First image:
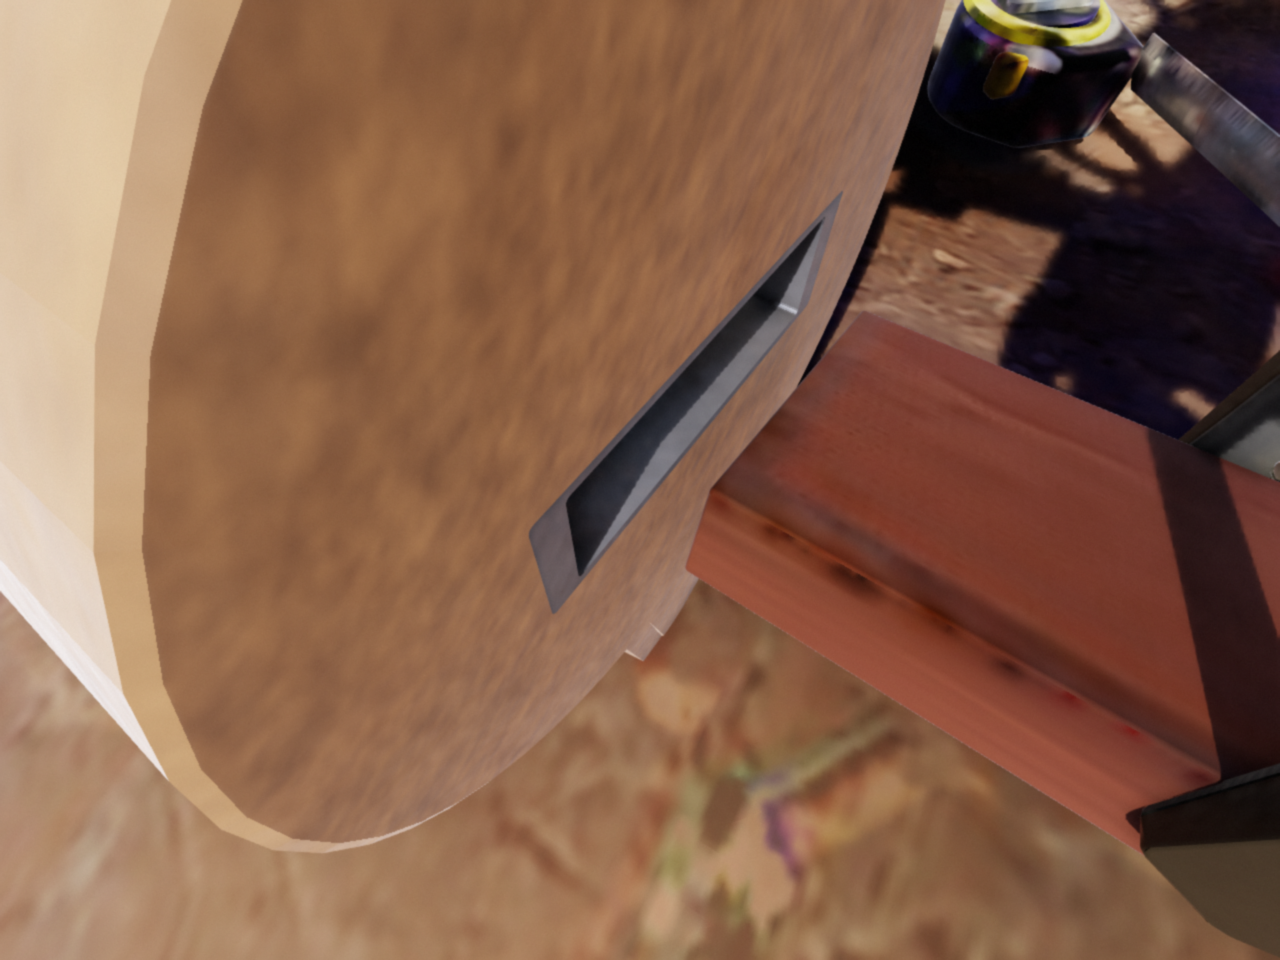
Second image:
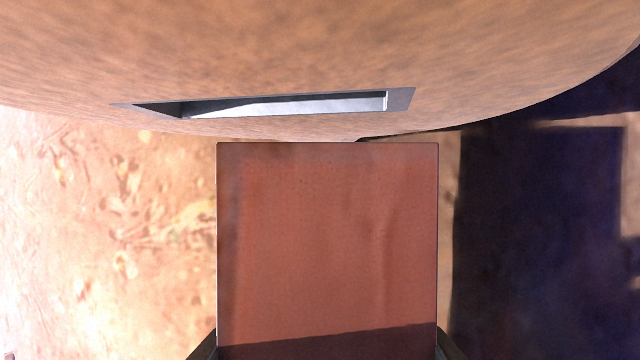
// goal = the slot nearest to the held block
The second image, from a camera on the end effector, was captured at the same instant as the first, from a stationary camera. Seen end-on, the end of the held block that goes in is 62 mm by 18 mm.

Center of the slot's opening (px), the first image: (713, 381)
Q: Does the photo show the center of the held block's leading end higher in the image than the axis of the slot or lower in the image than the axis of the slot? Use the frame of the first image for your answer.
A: Lower
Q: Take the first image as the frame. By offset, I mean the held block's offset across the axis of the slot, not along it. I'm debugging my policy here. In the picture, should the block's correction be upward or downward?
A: Upward
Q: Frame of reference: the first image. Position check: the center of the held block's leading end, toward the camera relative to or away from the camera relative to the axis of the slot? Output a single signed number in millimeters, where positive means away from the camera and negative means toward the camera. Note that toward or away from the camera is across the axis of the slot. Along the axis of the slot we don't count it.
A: 22
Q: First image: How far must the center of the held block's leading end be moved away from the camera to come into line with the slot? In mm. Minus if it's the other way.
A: -22
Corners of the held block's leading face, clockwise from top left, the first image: (862, 307), (828, 383), (682, 570), (708, 489)
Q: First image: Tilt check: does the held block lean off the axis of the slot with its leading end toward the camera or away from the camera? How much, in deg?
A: Toward, 0.3°
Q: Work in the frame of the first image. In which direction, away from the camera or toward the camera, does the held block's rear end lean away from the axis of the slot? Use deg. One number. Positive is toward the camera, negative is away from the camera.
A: -0.3
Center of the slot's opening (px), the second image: (262, 107)
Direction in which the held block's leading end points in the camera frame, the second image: [0.00, -1.00, -0.02]
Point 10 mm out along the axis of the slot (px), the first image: (777, 412)
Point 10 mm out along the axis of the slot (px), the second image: (262, 146)
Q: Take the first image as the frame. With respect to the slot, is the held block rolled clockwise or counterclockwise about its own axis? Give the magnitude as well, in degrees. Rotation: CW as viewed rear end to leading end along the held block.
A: Clockwise, 11.5°
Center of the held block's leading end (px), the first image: (784, 422)
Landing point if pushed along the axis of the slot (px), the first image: (742, 401)
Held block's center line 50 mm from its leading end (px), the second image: (326, 306)
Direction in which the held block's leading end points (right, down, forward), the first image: [-0.82, -0.48, 0.31]
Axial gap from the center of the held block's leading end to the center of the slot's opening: 8 mm
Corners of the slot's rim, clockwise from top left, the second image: (129, 104), (388, 90), (386, 110), (180, 118)
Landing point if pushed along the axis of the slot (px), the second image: (326, 118)
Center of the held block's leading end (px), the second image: (326, 144)
